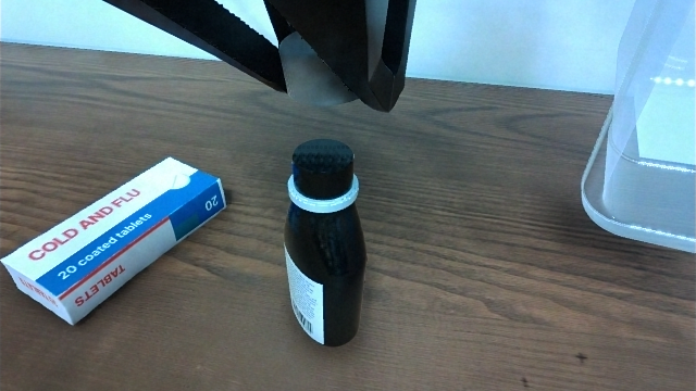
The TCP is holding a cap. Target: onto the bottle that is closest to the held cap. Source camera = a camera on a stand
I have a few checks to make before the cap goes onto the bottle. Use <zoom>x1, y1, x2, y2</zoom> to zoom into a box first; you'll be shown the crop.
<zoom>210, 10, 440, 240</zoom>
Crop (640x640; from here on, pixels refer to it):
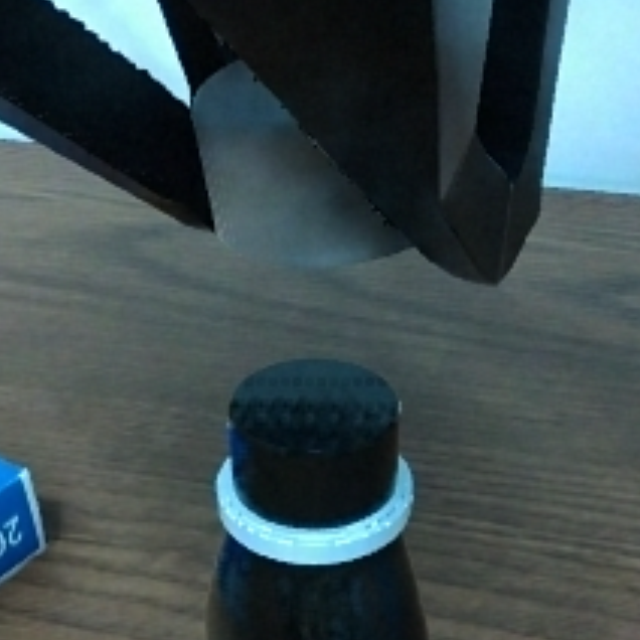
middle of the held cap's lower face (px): (339, 206)
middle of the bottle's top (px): (314, 401)
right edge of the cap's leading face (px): (464, 191)
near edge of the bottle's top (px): (313, 453)
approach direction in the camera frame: [-0.03, 0.77, 0.64]
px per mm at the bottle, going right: 7.0
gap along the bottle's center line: 31 mm
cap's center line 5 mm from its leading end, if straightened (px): (340, 166)
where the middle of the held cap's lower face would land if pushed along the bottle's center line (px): (338, 421)
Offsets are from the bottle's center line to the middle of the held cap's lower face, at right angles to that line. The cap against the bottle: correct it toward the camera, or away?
away
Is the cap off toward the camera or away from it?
toward
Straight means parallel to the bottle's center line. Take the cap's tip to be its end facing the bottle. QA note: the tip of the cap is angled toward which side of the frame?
Right
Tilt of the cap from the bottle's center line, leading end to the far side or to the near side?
far side
